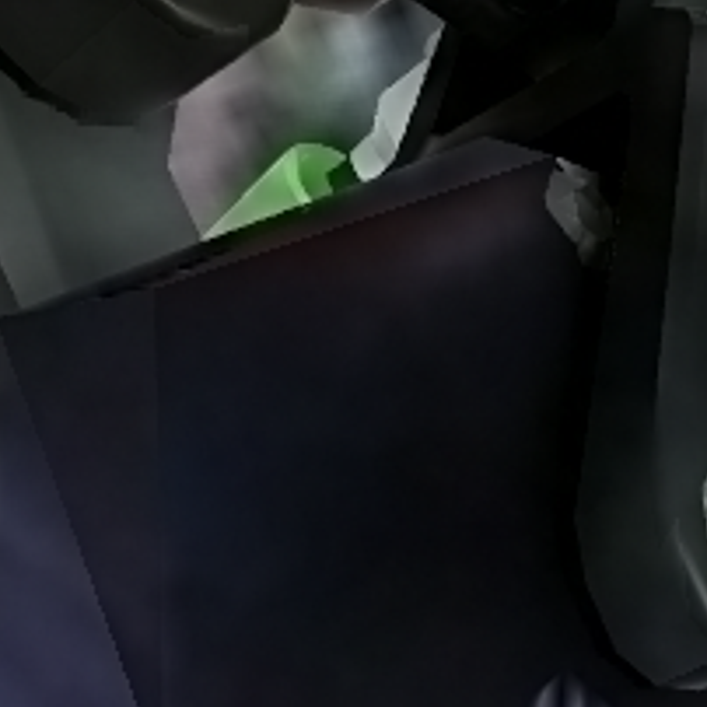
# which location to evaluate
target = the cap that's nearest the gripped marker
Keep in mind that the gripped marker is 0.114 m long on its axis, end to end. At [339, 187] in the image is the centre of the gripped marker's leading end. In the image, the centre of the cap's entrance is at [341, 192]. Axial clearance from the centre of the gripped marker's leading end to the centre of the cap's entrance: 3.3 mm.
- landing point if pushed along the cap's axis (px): [323, 204]
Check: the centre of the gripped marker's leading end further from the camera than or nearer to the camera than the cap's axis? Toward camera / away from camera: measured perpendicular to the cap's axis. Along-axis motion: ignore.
nearer
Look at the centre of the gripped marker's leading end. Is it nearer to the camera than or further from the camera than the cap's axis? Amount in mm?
nearer, 5 mm
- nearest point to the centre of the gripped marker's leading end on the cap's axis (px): [356, 176]
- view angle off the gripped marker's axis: 61°
